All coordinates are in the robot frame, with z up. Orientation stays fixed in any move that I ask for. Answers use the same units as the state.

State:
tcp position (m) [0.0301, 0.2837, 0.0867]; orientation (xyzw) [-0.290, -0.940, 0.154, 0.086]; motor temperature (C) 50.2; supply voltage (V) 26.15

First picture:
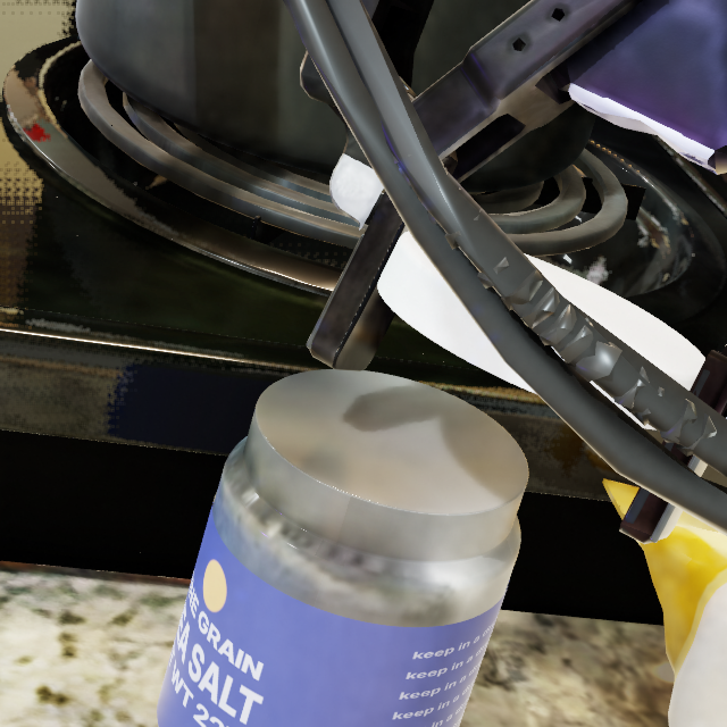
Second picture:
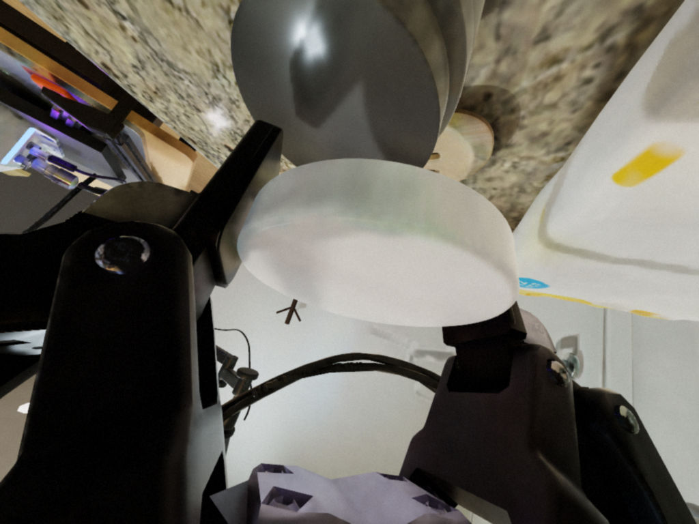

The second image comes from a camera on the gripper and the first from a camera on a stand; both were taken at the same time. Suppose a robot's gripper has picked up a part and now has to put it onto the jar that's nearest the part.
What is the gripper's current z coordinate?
0.0867 m
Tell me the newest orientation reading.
[-0.290, -0.940, 0.154, 0.086]
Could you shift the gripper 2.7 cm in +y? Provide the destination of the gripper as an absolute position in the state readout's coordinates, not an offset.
[0.0301, 0.3107, 0.0867]
